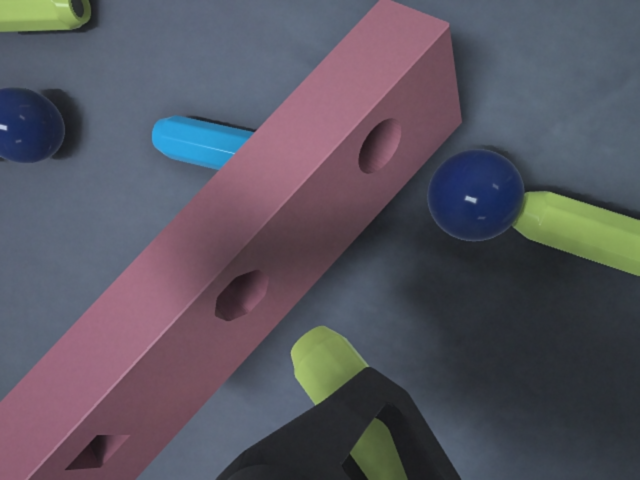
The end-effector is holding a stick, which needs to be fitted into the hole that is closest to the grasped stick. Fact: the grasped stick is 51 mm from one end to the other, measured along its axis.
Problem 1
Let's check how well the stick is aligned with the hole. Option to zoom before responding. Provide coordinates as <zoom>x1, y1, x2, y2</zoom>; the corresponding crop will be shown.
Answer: <zoom>180, 170, 490, 480</zoom>
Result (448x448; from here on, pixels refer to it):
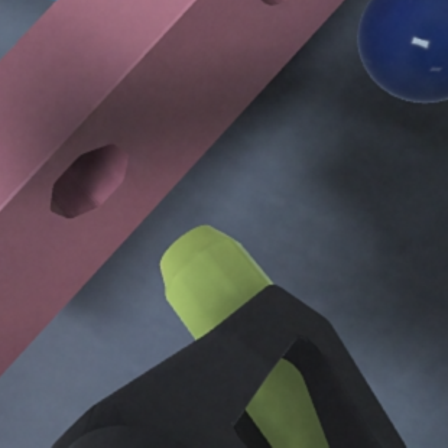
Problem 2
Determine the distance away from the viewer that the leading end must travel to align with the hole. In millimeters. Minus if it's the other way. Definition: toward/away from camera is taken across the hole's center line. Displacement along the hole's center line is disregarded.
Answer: -13.1
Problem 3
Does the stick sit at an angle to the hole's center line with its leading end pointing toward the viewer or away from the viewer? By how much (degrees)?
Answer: toward, 3°
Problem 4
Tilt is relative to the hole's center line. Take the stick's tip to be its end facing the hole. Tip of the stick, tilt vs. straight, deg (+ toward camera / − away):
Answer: 3°
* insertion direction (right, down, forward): [-0.65, -0.56, 0.52]
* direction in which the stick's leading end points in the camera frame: [-0.59, -0.64, 0.49]
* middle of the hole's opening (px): (90, 182)
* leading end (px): (185, 246)
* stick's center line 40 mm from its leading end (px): (311, 409)
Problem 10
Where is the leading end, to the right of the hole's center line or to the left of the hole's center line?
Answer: right
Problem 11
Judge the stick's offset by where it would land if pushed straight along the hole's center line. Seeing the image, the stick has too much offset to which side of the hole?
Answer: The right
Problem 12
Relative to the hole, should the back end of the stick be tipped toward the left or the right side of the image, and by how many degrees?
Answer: Toward the right side, 5 degrees
